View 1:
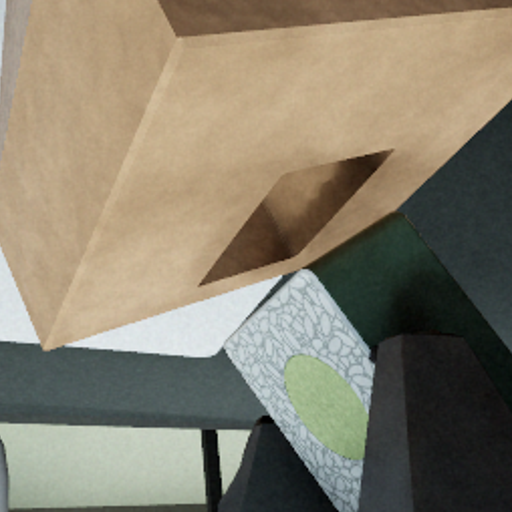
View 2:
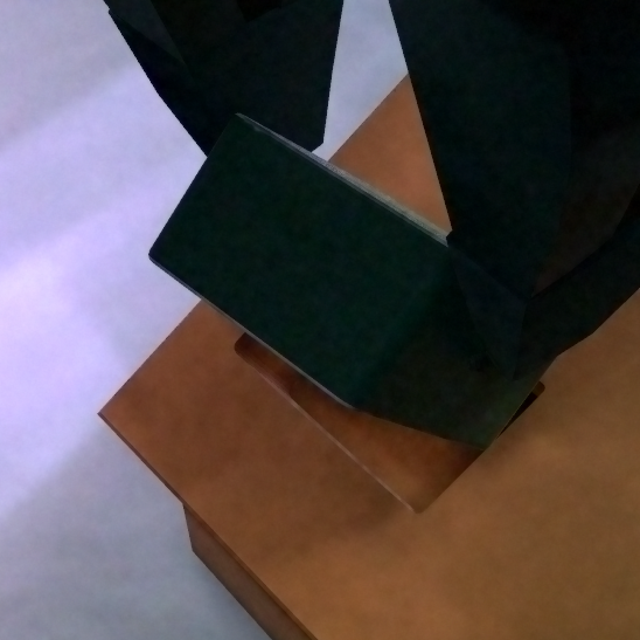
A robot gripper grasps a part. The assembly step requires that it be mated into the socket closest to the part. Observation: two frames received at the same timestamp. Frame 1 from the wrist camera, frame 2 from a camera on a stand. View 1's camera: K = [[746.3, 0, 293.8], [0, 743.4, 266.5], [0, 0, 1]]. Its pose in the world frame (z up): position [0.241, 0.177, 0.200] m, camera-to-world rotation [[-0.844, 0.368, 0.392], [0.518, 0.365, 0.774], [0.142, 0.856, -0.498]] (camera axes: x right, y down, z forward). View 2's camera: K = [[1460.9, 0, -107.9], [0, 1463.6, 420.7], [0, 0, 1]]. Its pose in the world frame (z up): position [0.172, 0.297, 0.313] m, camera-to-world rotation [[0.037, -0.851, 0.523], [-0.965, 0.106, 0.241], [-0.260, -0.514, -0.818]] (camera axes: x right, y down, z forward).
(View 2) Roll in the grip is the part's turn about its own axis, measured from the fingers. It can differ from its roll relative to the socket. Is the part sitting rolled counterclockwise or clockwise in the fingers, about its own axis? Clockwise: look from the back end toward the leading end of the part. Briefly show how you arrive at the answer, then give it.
Across its leading end, its midline runs from x=386, y=380 to x=477, y=250
Square in the fingers, that would run from x=382, y=378 to x=481, y=252
So it's rolled about 4° counterclockwise
=> counterclockwise
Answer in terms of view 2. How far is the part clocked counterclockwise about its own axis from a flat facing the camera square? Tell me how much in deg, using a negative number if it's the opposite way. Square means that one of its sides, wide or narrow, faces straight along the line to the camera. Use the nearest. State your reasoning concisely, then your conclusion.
Across its leading end, its midline runs from x=386, y=380 to x=477, y=250
Square to the camera, that would run from x=394, y=386 to x=468, y=245
So it's rolled about 8° clockwise
=> -8
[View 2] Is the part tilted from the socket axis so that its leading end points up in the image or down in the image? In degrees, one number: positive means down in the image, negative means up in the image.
-5
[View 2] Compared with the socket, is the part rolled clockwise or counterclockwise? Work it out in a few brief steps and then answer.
Across its leading end, its midline runs from x=386, y=380 to x=477, y=250
Matched to the socket, that would run from x=382, y=378 to x=481, y=252
So it's rolled about 4° counterclockwise
=> counterclockwise
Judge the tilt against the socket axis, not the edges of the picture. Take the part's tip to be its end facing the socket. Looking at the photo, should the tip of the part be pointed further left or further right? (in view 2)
It should be pointed further left.
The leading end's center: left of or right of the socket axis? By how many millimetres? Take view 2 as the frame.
11.6 mm right
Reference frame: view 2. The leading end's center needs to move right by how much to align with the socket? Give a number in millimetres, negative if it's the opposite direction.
-11.6
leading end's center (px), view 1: x=302, y=279
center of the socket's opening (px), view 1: x=290, y=222
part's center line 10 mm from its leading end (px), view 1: x=339, y=329
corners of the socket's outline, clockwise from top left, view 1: x=281, y=173, x=398, y=147, x=296, y=256, x=196, y=287
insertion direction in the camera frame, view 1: [-0.45, -0.86, 0.24]
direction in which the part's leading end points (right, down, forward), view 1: [-0.58, -0.81, 0.10]
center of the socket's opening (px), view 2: x=378, y=365
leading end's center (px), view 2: x=431, y=316
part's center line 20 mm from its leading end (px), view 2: x=354, y=282
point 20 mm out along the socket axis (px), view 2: x=327, y=316
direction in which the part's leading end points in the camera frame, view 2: [0.73, 0.17, 0.67]
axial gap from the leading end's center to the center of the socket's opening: 13.2 mm
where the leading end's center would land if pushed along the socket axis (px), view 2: x=460, y=350
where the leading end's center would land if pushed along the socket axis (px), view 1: x=267, y=211
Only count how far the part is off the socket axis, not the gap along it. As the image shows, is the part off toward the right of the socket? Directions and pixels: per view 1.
No
